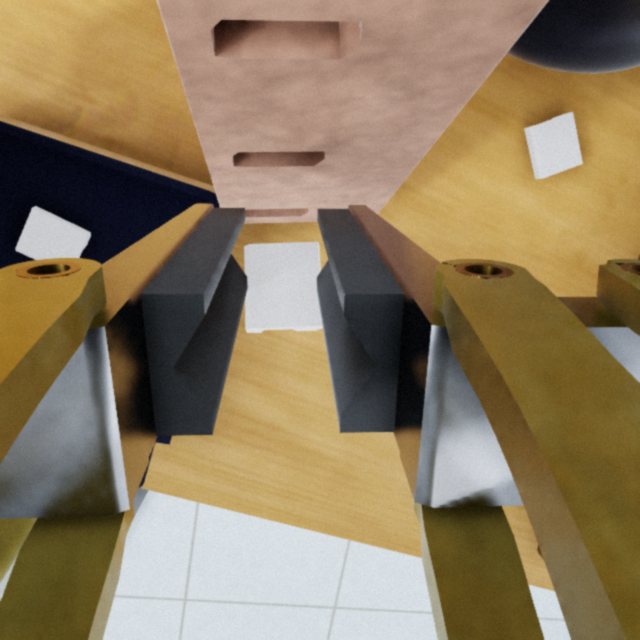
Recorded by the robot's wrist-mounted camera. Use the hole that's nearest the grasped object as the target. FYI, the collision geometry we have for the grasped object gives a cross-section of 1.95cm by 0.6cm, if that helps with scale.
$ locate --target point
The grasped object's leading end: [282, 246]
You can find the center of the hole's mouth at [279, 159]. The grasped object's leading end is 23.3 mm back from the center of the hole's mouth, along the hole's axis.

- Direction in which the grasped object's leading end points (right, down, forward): [-0.04, -0.98, 0.21]
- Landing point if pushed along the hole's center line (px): [278, 159]
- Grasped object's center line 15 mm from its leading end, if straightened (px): [285, 304]
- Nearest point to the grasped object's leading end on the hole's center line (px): [283, 246]

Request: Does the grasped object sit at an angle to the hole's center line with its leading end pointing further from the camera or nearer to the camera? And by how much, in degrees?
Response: Further, 9 deg

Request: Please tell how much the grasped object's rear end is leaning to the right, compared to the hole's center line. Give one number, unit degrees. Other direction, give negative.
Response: -1
